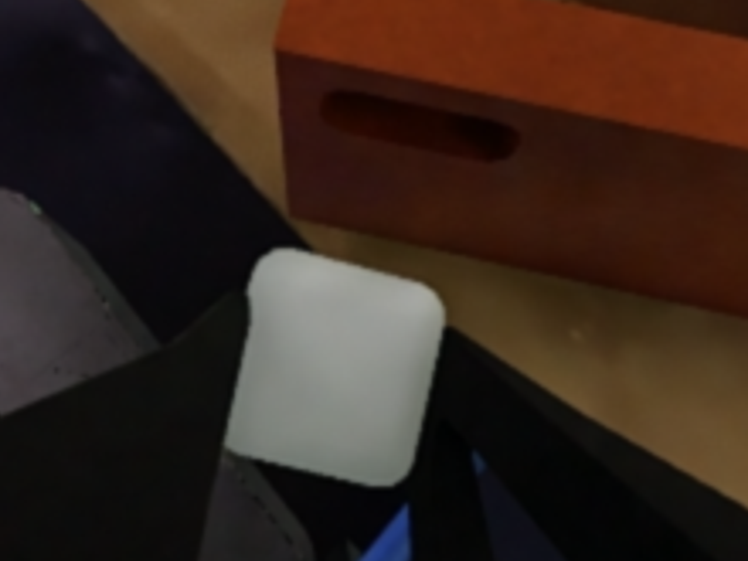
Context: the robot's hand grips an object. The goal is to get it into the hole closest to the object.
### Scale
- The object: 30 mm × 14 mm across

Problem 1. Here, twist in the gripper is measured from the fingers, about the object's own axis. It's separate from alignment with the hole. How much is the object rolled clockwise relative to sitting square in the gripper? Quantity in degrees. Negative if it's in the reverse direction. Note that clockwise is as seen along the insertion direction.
-1
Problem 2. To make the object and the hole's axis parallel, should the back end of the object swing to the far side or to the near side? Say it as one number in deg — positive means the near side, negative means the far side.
11
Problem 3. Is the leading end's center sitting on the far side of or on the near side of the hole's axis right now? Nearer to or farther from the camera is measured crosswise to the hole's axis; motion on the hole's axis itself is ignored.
Far side
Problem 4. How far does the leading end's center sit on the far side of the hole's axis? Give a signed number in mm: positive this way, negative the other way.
3
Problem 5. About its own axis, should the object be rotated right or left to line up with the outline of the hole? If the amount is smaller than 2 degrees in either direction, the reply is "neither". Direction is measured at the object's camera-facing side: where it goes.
Left
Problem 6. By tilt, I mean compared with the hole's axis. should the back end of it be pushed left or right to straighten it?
right
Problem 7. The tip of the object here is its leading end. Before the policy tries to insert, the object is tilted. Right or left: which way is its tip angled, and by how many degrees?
Right, 3 degrees
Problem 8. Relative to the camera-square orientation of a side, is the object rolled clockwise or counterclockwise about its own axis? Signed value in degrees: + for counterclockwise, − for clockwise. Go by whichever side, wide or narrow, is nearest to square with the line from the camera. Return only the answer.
-10
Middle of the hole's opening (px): (417, 127)
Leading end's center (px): (355, 266)
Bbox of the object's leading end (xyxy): [271, 243, 439, 288]
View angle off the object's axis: 88 degrees
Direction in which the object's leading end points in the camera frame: [0.25, -0.95, 0.19]
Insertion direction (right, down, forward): [0.21, -0.90, 0.37]
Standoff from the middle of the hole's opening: 24 mm
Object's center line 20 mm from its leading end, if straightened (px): (327, 400)
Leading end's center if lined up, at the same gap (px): (390, 268)
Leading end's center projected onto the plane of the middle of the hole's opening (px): (384, 129)
